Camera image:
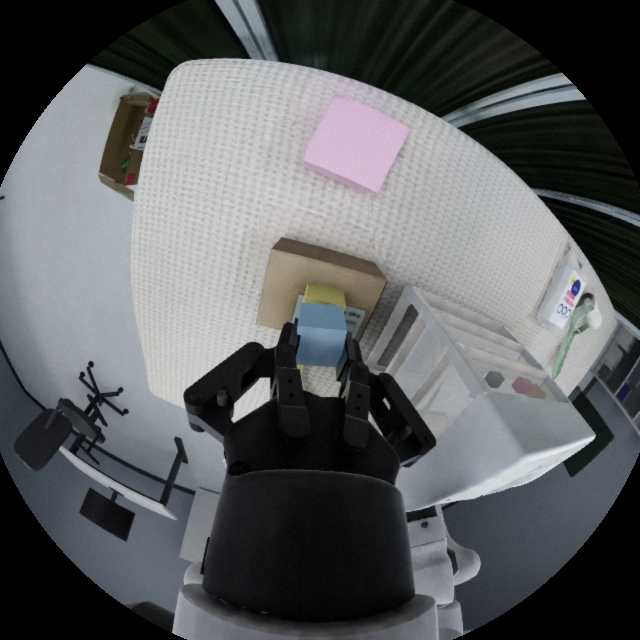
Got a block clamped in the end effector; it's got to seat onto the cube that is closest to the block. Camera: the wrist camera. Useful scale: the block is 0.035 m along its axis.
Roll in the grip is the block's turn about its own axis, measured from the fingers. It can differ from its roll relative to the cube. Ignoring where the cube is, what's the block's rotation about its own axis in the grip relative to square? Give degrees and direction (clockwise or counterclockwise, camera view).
11° counterclockwise
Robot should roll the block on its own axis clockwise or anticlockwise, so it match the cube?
clockwise
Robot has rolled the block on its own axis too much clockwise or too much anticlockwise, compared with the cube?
anticlockwise
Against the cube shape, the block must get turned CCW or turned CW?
CW
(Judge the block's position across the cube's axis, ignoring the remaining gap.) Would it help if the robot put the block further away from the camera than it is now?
Yes
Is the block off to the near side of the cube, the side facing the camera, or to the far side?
near
